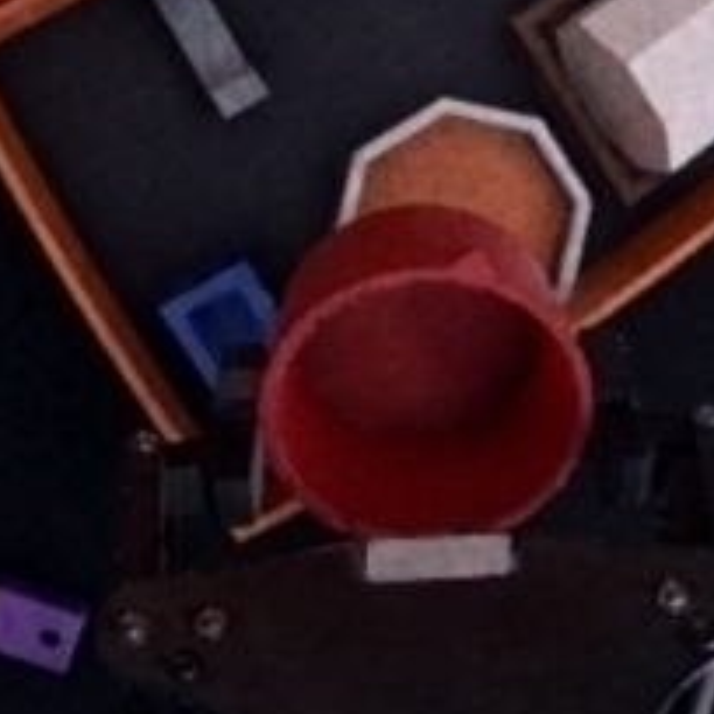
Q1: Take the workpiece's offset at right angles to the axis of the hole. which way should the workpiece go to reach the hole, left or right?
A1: right
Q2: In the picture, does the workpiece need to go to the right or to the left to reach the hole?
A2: It needs to go to the right.
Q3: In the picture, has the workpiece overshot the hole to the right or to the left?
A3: It has overshot to the left.
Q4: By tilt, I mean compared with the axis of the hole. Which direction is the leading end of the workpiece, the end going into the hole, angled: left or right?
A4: right
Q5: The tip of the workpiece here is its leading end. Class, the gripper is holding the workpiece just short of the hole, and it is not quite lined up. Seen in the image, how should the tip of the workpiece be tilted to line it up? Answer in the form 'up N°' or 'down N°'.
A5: down 10.2°
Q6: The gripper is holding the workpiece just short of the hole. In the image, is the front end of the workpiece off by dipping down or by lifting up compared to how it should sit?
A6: up
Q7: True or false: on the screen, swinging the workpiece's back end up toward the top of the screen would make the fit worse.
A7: False
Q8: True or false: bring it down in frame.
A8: False
